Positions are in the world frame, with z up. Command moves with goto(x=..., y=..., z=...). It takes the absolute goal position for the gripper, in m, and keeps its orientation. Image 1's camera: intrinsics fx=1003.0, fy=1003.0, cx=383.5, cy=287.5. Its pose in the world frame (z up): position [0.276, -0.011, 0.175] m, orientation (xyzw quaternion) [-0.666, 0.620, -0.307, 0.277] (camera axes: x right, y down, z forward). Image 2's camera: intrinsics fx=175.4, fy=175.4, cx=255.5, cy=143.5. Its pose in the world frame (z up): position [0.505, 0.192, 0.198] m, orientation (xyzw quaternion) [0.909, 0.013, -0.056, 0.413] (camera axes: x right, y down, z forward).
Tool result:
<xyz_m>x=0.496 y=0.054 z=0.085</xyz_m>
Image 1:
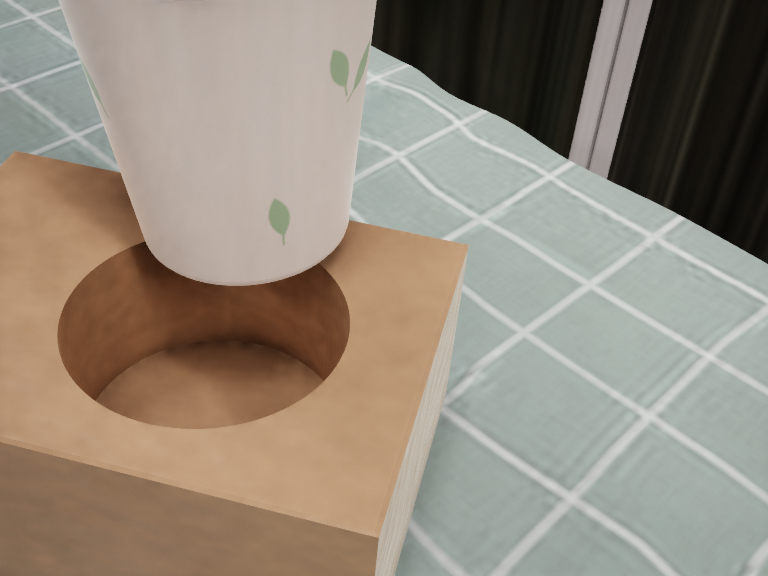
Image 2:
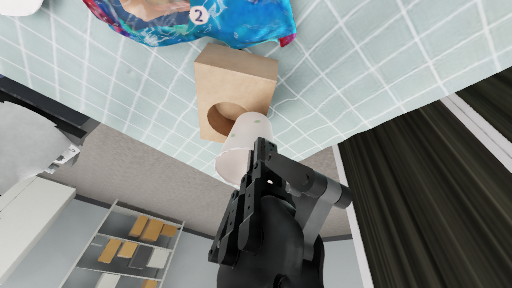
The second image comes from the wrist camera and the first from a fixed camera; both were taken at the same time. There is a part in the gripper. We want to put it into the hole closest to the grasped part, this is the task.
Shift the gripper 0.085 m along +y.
goto(x=0.496, y=0.139, z=0.085)
